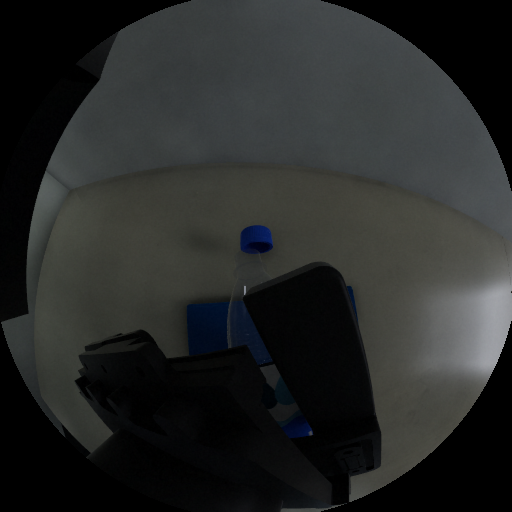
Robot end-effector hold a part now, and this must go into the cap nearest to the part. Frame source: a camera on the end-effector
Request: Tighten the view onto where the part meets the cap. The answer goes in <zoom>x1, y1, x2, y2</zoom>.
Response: <zoom>200, 210, 300, 310</zoom>
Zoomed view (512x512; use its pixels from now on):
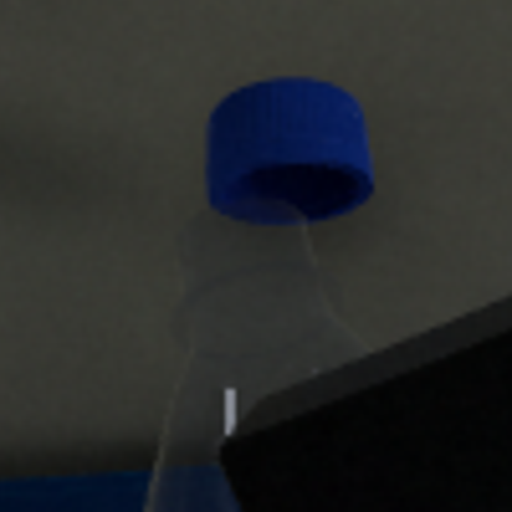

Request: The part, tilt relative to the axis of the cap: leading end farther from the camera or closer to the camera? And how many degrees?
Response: Farther, 13 degrees

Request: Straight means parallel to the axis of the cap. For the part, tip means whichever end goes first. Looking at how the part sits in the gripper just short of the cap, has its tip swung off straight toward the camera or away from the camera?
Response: Its tip has swung 13° away from the camera.

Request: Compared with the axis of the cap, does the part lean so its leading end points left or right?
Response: Left

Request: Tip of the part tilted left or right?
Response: Left

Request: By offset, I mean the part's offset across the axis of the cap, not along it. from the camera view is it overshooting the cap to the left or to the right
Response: to the left

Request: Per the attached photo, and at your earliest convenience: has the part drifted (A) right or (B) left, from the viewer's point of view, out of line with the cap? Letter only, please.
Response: B

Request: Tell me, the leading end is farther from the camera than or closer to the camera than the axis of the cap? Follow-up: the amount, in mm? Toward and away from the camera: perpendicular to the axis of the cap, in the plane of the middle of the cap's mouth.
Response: Unclear from this view: probably between 1 mm closer and 10 mm farther. A closer look or another angle would help.
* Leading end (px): [239, 238]
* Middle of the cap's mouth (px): [290, 194]
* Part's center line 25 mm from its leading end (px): [267, 354]
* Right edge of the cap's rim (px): [359, 190]
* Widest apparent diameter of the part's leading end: 133 px
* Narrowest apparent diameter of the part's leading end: 74 px
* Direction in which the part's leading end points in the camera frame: [-0.22, -0.81, 0.55]
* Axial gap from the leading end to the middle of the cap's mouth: 7 mm
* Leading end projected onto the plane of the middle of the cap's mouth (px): [238, 203]
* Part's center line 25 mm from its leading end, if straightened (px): [246, 367]
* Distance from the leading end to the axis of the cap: 11 mm
